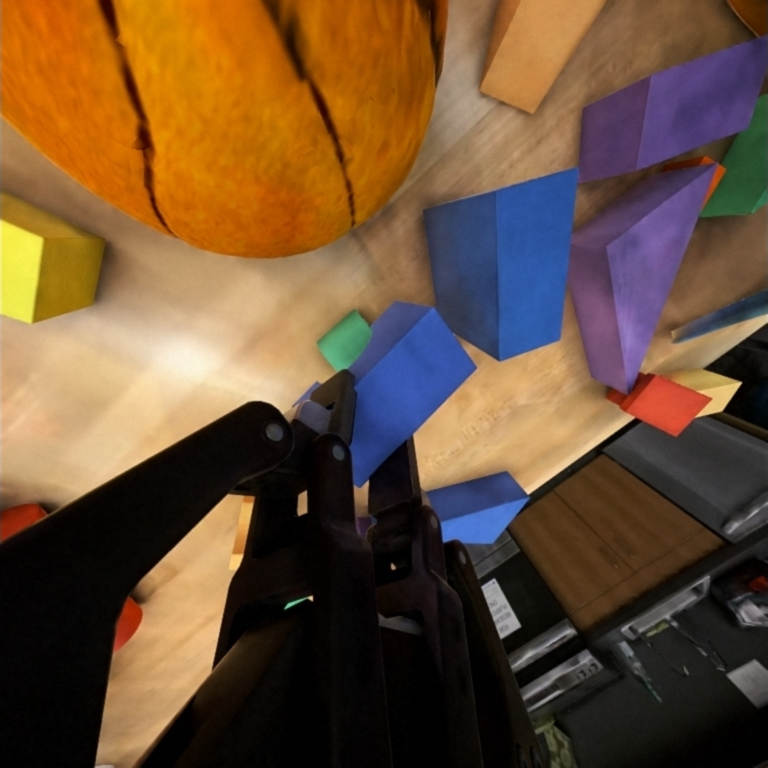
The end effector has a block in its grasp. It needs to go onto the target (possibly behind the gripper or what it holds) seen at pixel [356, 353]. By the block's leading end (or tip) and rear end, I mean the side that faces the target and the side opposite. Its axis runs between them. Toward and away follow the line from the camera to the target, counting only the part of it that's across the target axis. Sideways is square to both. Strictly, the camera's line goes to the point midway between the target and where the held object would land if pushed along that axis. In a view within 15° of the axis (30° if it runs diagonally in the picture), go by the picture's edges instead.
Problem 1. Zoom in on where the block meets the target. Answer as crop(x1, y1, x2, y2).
crop(270, 280, 470, 480)
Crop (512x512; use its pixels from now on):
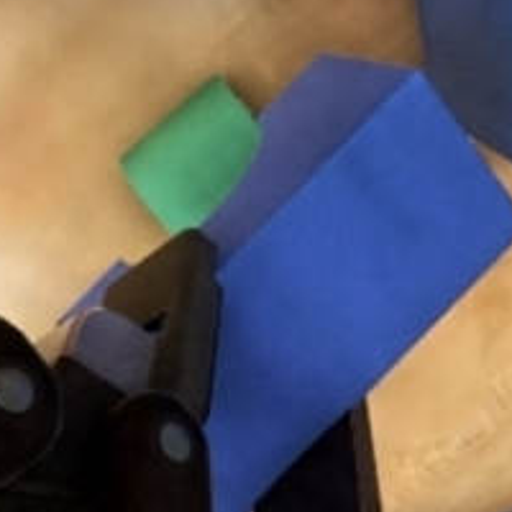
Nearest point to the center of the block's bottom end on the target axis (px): (251, 252)
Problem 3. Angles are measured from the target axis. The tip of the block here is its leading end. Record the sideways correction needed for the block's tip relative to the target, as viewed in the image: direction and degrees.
Right, 7.8°
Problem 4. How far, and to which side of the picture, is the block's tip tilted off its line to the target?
7.8° to the left
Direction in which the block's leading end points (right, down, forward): [-0.35, -0.34, 0.87]
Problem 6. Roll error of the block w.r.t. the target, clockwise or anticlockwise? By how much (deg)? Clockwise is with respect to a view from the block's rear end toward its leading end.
Anticlockwise, 1.7 degrees
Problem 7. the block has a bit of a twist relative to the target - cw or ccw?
ccw
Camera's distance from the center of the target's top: 17.8 cm
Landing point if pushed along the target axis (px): (219, 182)
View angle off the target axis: 22.9 degrees
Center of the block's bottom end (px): (248, 245)
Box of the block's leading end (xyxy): [53, 50, 420, 417]
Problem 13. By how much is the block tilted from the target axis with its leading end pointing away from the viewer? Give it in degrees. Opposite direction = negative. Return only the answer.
3.9
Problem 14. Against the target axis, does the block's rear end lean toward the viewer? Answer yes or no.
Yes
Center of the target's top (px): (222, 188)
